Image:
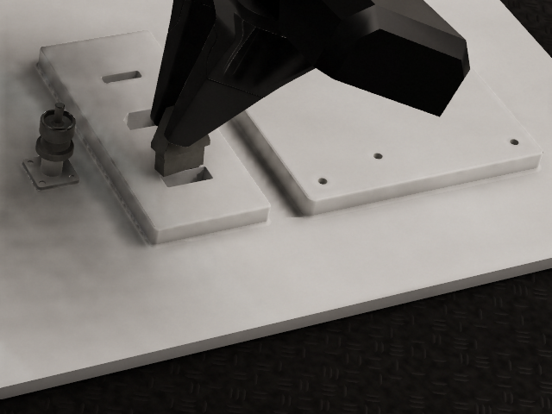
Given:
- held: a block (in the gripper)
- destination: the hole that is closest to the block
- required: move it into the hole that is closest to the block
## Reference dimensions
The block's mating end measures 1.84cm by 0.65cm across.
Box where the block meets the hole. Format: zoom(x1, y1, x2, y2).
zoom(110, 100, 240, 230)
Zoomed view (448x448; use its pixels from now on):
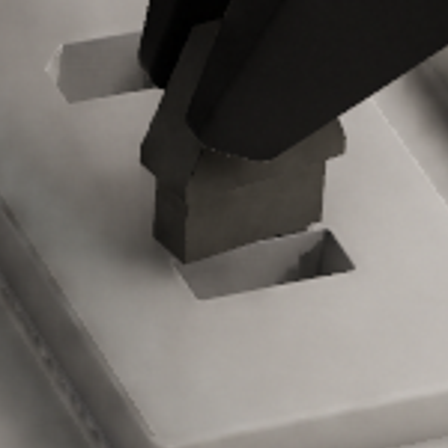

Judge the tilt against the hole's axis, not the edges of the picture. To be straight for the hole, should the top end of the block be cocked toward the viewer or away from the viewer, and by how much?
Toward the viewer, 5°

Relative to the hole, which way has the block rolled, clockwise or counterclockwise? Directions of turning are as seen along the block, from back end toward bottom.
counterclockwise

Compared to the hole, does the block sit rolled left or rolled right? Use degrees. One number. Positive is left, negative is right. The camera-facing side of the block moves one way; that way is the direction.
-8

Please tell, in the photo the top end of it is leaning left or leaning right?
left

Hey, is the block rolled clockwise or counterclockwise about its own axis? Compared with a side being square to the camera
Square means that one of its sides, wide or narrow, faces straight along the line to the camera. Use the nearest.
counterclockwise

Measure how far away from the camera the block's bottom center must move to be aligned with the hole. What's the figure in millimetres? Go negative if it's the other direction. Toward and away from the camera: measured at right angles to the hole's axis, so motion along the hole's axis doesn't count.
-3.9

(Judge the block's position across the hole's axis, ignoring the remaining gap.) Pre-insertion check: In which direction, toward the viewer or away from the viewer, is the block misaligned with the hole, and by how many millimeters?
Away from the viewer, 3.9 mm

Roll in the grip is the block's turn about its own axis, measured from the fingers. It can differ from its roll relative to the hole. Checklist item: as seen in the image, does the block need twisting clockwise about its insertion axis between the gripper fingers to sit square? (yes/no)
Yes

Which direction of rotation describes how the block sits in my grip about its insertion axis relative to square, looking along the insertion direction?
Counterclockwise

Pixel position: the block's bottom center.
x=237, y=228

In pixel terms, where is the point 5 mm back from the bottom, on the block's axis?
x=240, y=191

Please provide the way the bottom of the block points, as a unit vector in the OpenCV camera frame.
[-0.09, 0.82, 0.57]

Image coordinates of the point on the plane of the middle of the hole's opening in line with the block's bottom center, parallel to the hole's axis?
x=236, y=236

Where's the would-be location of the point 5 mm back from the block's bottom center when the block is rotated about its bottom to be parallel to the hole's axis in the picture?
x=243, y=194
